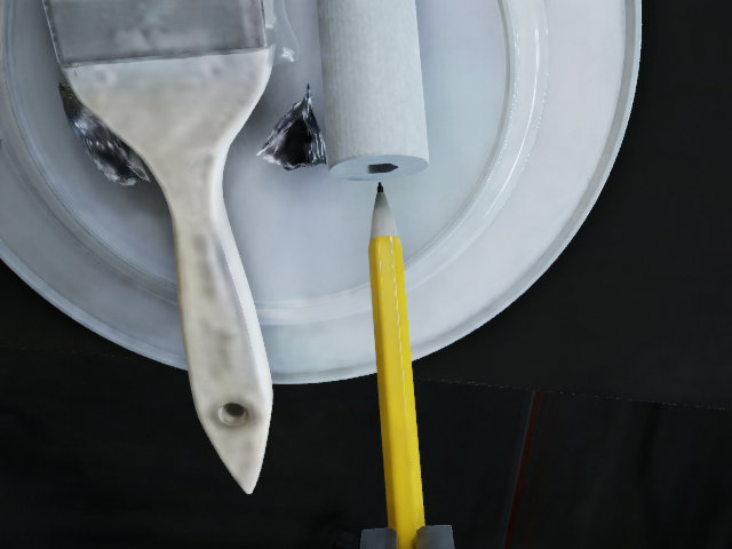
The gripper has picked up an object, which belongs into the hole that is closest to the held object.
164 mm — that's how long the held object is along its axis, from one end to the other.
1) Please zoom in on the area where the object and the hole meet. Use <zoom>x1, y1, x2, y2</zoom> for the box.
<zoom>300, 160, 460, 320</zoom>
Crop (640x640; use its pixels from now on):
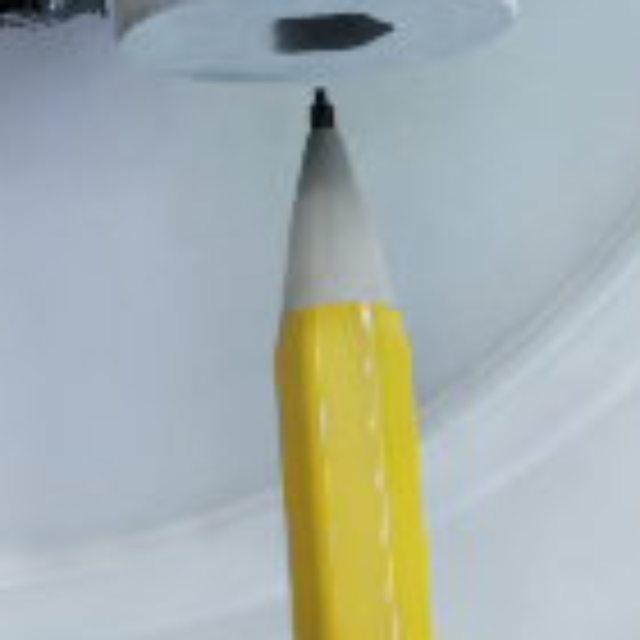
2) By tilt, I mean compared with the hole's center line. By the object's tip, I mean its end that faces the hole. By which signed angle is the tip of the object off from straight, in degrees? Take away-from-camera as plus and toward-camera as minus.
+5°
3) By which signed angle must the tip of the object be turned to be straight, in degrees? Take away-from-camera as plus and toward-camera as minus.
-5°
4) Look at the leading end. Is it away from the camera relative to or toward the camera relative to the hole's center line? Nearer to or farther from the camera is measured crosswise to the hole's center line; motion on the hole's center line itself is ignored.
Away
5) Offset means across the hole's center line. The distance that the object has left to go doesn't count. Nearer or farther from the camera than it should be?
farther
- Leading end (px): (320, 89)
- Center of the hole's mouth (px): (316, 34)
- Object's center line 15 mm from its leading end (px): (339, 345)
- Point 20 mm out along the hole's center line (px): (345, 402)
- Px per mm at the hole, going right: 18.7
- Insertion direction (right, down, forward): [-0.07, -0.99, 0.13]
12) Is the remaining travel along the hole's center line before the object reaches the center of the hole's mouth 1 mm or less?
Yes
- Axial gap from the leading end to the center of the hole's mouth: 1 mm
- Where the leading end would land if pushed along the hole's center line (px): (319, 77)
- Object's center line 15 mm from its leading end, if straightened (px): (340, 351)
